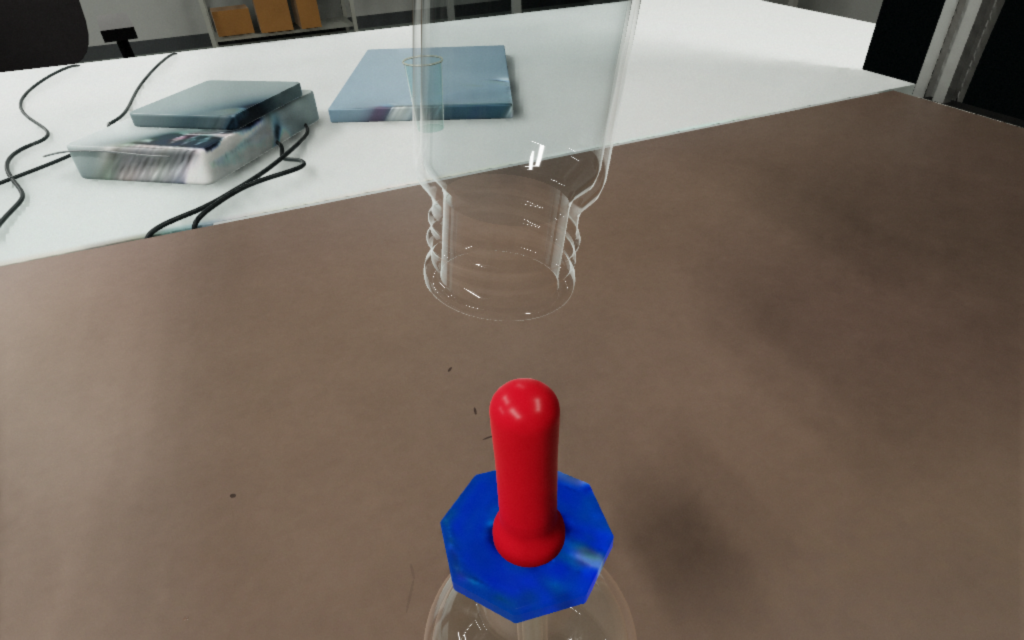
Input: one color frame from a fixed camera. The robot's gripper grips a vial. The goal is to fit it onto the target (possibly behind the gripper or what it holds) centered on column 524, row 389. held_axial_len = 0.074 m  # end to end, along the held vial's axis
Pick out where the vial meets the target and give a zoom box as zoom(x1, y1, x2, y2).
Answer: zoom(320, 20, 800, 500)
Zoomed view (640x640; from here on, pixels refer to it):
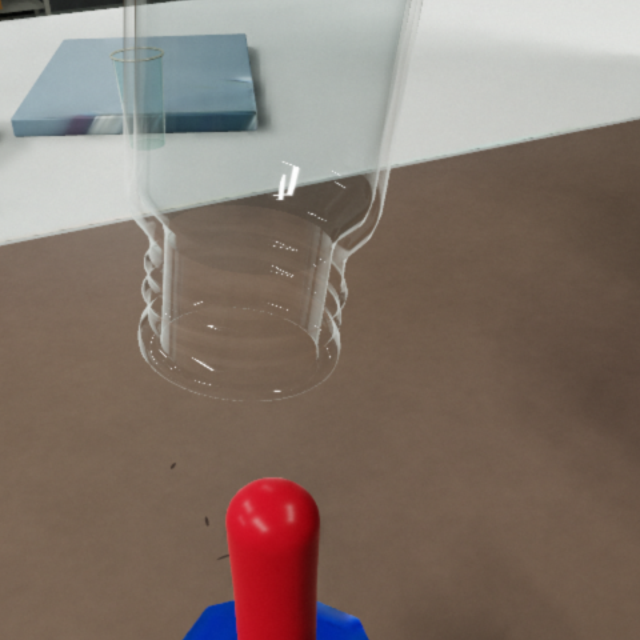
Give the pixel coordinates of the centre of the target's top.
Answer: (272, 492)
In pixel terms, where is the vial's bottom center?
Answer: (238, 348)
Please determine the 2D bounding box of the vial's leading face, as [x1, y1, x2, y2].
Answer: [138, 301, 336, 406]
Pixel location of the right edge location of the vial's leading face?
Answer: (337, 355)
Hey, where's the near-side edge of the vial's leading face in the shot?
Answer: (240, 406)
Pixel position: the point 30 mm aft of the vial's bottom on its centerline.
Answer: (264, 80)
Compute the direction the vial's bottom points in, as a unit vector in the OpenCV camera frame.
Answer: [-0.09, 0.82, 0.57]
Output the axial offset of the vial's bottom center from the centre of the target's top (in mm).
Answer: 21.3 mm
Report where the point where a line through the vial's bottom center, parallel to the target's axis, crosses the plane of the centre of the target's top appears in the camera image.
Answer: (246, 483)
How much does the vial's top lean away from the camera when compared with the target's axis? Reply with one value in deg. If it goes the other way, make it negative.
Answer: 1.7
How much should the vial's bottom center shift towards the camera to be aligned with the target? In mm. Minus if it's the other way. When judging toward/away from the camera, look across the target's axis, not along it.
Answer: 2.0
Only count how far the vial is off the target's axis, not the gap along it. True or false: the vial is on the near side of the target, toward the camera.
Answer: False
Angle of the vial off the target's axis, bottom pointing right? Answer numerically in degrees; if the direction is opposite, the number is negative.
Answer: -7.7
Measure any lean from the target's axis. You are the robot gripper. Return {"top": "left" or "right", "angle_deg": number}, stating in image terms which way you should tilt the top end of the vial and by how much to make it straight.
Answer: {"top": "left", "angle_deg": 7.7}
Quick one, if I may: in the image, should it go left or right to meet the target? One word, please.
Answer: right
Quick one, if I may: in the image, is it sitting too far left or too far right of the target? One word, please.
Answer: left
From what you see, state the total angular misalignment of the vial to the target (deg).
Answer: 7.8°
